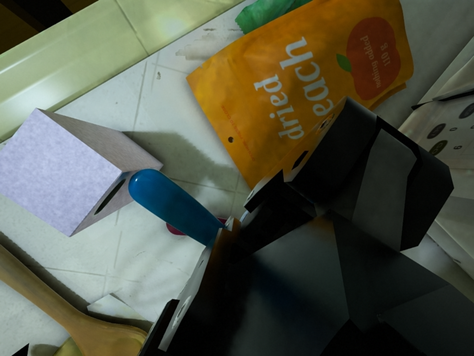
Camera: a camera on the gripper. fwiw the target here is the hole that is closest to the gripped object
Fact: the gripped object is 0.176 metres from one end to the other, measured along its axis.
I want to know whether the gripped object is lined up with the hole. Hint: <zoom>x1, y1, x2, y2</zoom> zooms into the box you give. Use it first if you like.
<zoom>70, 80, 230, 240</zoom>
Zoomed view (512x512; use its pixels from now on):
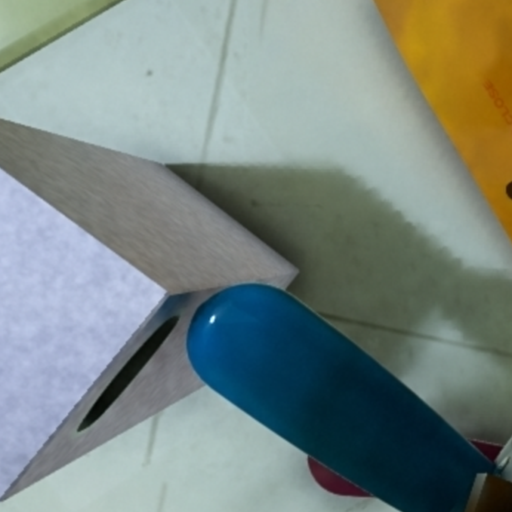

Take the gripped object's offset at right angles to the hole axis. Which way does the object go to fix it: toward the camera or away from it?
Away from the camera, 6.5 mm.

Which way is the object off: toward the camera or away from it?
Toward the camera, 6.5 mm.

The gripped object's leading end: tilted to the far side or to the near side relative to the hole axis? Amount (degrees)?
1° to the near side

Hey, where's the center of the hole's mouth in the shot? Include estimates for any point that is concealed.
(128, 373)

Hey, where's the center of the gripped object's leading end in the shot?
(201, 306)

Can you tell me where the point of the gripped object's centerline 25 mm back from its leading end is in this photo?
(313, 388)

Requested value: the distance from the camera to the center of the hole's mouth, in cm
14.3 cm

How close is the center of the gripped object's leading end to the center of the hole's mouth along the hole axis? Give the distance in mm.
2.6 mm

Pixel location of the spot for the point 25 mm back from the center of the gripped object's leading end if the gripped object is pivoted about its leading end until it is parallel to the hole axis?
(313, 388)

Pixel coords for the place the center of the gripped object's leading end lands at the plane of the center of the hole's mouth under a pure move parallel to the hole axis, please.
(189, 297)
